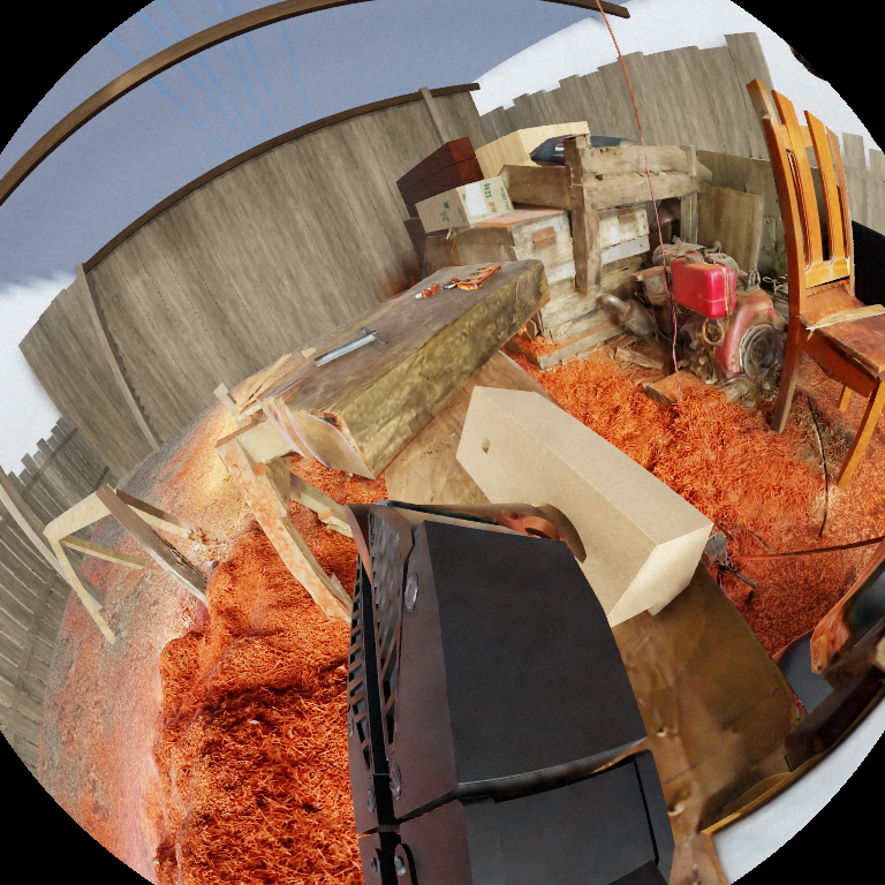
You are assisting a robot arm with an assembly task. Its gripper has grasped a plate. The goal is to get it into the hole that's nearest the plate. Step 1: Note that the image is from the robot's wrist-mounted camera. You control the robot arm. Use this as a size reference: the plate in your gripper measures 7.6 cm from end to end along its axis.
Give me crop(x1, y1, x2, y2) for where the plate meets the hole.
crop(250, 320, 660, 730)
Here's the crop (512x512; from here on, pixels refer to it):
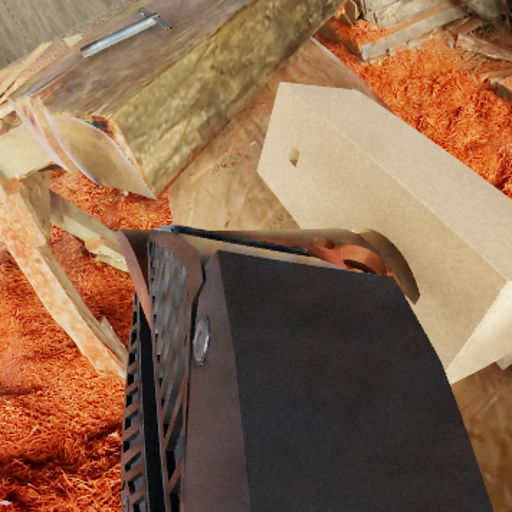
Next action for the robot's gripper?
Swing the plate's rear end 8.6° away from the camera, pivoting on its leading end. Move the plate 5.2 mm away from the camera. Then guide it straight in.
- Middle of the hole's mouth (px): (387, 255)
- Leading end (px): (372, 257)
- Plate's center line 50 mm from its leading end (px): (235, 269)
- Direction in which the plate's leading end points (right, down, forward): [0.84, 0.09, 0.54]
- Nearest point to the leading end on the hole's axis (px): (362, 259)
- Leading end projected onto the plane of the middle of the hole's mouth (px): (397, 253)
